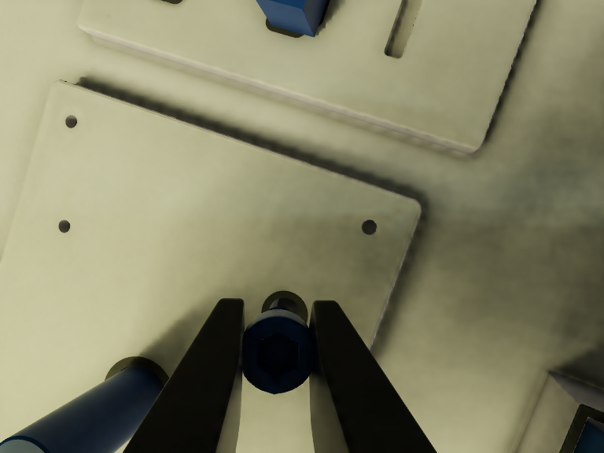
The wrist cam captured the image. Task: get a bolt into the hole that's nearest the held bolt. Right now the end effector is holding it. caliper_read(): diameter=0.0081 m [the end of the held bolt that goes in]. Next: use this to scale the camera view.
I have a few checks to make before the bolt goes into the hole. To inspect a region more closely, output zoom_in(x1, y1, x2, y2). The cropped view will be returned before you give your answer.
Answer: zoom_in(170, 250, 360, 440)
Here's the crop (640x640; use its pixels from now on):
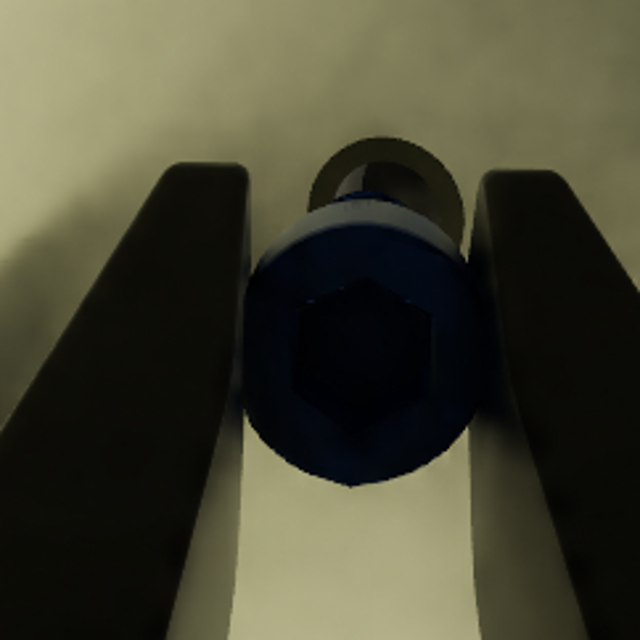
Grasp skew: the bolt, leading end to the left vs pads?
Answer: no
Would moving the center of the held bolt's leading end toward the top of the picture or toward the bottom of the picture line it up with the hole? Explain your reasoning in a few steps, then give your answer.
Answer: Leading end at [365, 249], hole at [385, 217]
Gap along the axis ≈ 15.8 mm
Pushed straight in, it lands at [414, 199]
Its miss has a component of 19.0 px toward the top of the picture
Scale that way ≈ 12.79 px/mm
Offset = 19.0 / 12.79 = 1.5 mm
So: down
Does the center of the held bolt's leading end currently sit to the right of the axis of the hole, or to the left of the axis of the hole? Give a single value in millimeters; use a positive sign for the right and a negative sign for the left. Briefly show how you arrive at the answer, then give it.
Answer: Leading end at [365, 249], hole at [385, 217]
Gap along the axis ≈ 15.8 mm
Pushed straight in, it lands at [414, 199]
Its miss has a component of 29.7 px to the right
Scale that way ≈ 12.51 px/mm
Offset = 29.7 / 12.51 = 2.4 mm
So: 2.4
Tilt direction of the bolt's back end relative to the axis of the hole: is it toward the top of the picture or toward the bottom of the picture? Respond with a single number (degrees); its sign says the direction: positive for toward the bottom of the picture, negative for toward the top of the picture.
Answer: -4
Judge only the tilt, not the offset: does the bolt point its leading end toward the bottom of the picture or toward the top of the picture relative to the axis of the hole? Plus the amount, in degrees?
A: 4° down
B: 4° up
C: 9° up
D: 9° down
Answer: A
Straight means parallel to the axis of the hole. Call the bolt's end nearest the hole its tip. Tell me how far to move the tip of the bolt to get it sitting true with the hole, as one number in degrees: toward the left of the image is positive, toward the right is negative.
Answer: -14°
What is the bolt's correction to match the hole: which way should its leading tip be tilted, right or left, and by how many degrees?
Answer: Right, 14 degrees
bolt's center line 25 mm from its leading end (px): [361, 338]
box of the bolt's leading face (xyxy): [304, 188, 426, 311]
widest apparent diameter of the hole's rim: 114 px
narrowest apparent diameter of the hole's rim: 108 px
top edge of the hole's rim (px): [385, 160]
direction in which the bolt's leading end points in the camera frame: [-0.05, 0.04, 1.00]
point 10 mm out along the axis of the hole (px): [352, 249]
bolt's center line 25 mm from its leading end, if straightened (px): [245, 370]
